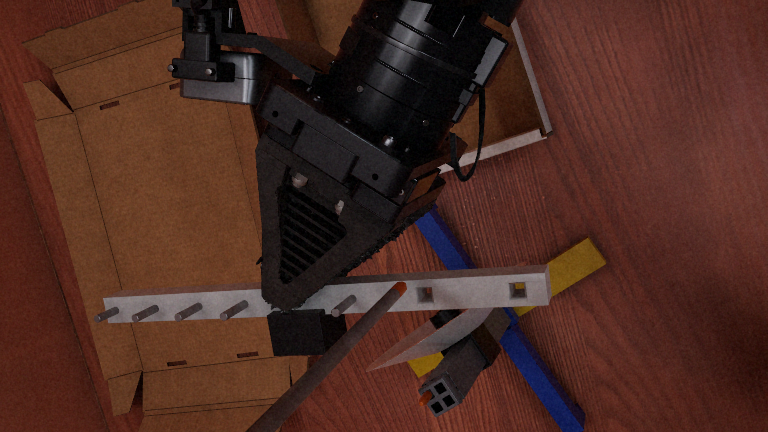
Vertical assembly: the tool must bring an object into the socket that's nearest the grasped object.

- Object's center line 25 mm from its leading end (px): (385, 303)
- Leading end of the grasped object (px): (403, 284)
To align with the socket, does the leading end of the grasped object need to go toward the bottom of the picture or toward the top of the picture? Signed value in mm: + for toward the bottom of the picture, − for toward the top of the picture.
+8.2
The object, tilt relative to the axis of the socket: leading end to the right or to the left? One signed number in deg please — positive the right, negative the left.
-1
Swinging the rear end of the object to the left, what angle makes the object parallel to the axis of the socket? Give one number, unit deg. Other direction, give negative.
+1
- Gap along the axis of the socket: 14.6 mm
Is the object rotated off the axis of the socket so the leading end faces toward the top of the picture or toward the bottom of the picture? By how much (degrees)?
1° up
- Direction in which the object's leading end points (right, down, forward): [0.30, -0.19, 0.93]
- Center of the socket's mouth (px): (424, 295)
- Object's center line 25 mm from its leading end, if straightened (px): (384, 301)
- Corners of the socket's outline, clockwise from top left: (416, 288), (430, 287), (432, 301), (418, 302)
